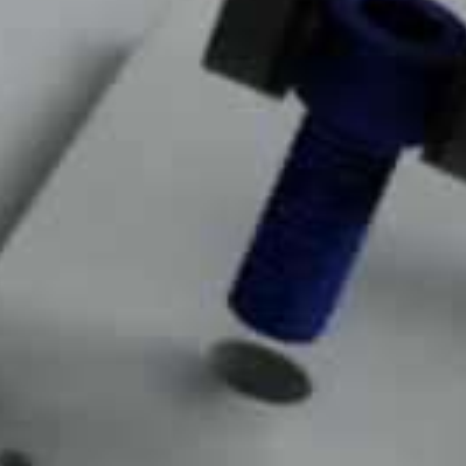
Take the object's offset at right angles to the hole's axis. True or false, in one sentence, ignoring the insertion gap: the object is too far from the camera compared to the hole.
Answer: False, it is not too far from the camera.
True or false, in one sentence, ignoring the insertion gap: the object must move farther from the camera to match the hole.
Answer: True, it must move farther from the camera.
